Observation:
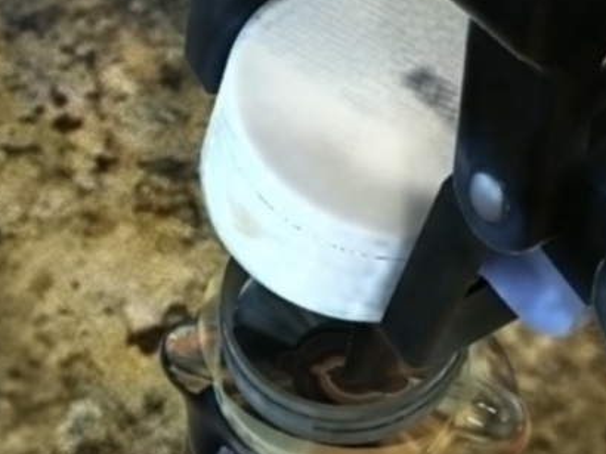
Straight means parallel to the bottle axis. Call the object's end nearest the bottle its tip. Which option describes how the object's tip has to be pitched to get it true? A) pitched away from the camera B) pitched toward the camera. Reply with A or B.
A
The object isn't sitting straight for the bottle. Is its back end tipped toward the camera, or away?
Away
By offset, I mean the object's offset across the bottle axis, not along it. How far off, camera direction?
12 mm too far from the camera.
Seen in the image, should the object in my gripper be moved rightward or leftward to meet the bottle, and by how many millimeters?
Leftward, 1 mm
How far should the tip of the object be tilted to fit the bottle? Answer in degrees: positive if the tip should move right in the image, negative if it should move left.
+13°
